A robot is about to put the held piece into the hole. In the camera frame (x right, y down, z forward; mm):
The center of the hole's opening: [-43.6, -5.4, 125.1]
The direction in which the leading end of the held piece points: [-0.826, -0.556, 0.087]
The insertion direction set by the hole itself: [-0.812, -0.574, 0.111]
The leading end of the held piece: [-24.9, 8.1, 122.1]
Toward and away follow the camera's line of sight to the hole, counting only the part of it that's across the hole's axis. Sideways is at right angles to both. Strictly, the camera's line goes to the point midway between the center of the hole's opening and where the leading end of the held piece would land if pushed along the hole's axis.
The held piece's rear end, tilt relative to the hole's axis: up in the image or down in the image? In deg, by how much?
up, 2°

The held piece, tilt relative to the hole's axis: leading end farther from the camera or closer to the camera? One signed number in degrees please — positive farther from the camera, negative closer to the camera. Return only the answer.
-1

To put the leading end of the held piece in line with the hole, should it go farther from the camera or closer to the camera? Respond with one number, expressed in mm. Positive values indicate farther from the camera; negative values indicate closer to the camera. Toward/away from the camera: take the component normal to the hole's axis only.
0

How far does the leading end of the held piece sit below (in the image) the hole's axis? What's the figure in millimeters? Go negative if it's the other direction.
0
